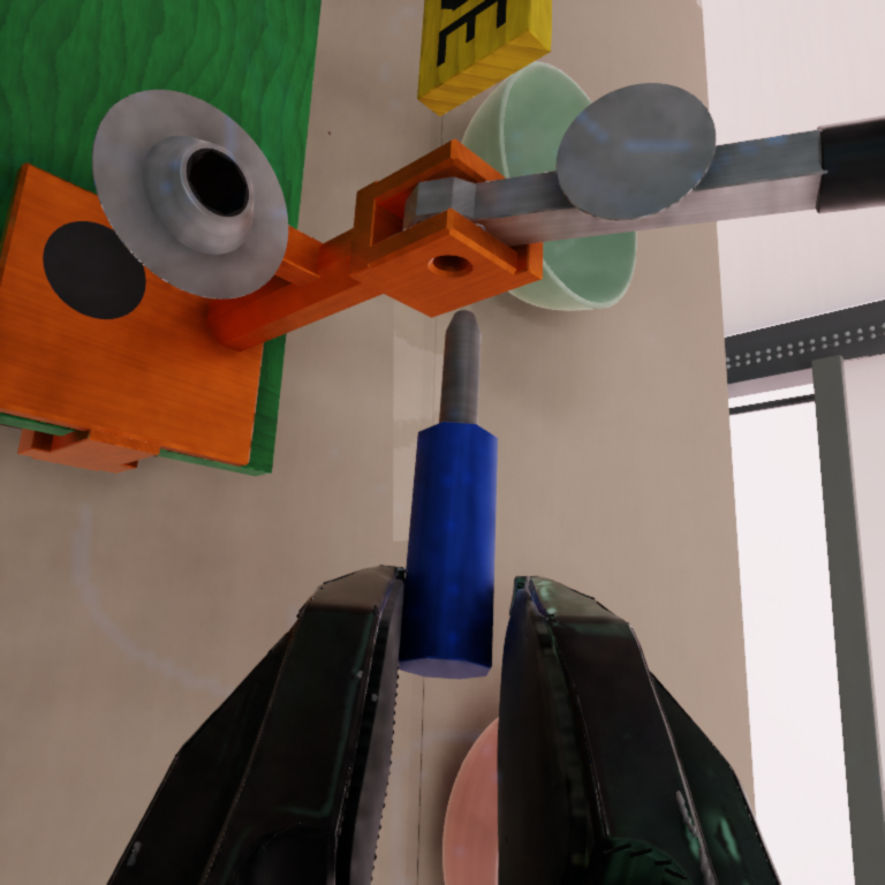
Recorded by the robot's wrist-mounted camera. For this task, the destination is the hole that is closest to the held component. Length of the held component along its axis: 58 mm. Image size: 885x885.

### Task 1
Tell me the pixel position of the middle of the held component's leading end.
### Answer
(464, 315)
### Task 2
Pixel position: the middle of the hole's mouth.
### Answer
(450, 266)
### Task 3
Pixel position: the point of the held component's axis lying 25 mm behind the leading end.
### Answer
(456, 445)
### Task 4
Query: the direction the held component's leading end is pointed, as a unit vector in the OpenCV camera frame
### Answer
[0.06, -0.87, 0.48]
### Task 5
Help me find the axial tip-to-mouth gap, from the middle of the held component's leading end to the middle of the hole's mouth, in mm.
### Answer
11.9
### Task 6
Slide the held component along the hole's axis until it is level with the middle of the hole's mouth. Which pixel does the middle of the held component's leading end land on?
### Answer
(467, 252)
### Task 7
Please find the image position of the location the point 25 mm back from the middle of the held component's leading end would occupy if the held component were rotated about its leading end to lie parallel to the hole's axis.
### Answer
(456, 459)
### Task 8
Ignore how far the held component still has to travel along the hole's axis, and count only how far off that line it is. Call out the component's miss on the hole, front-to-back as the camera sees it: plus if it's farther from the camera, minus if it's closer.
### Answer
-5.4 mm
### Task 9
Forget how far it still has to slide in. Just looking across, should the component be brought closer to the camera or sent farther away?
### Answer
farther away
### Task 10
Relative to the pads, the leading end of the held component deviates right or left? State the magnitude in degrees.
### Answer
0.1° left
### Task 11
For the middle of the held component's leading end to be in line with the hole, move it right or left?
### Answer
left
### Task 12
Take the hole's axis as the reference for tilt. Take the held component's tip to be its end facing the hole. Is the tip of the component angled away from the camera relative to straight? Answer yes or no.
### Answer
yes
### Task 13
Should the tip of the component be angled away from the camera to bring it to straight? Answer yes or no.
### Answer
no
